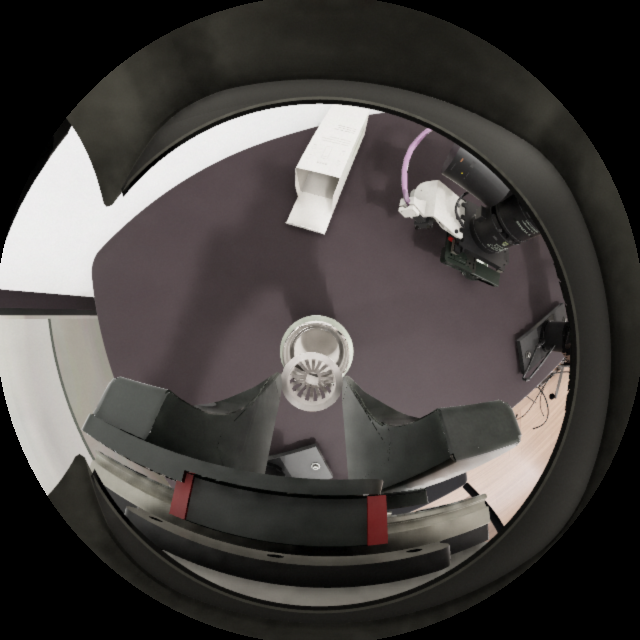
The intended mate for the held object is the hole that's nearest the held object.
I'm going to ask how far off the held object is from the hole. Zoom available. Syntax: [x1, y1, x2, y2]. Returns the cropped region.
[220, 290, 400, 470]
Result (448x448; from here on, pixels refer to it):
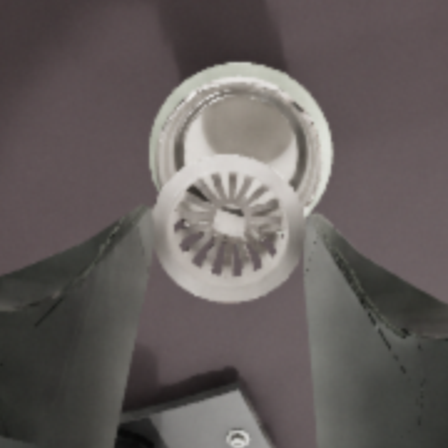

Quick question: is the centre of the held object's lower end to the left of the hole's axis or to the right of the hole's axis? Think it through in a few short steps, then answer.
Leading end at [230, 216], hole at [237, 164]
Gap along the axis ≈ 0.5 mm
Pushed straight in, it lands at [230, 216]
Its miss has a component of 7.3 px to the left
Scale that way ≈ 3.34 px/mm
Offset = 7.3 / 3.34 = 2.2 mm
Answer: left

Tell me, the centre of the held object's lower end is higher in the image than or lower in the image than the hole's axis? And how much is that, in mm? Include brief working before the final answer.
Leading end at [230, 216], hole at [237, 164]
Gap along the axis ≈ 0.5 mm
Pushed straight in, it lands at [230, 216]
Its miss has a component of 52.1 px toward the bottom of the picture
Scale that way ≈ 3.24 px/mm
Offset = 52.1 / 3.24 = 16.1 mm
Answer: lower, 16.1 mm
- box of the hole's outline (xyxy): [159, 84, 317, 240]
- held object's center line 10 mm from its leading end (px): [229, 225]
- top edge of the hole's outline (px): [237, 83]
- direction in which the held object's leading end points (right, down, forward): [0.02, 0.00, 1.00]
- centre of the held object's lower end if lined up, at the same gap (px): [237, 164]
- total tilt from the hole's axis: 1 degree
